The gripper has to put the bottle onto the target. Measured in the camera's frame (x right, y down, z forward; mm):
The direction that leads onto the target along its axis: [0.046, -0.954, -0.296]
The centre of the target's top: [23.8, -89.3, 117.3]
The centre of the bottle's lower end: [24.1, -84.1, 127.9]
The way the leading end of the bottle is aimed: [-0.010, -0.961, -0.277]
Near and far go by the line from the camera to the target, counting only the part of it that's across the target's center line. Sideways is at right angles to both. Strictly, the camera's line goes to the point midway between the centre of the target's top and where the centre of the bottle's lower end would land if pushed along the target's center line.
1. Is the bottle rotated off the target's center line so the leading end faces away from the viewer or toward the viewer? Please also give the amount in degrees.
away, 1 degree
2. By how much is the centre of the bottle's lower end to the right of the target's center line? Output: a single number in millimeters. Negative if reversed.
-0.6
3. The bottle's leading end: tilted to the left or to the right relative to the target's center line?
left
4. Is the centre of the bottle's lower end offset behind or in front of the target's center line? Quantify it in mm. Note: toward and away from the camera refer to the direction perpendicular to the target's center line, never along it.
behind, 8.6 mm
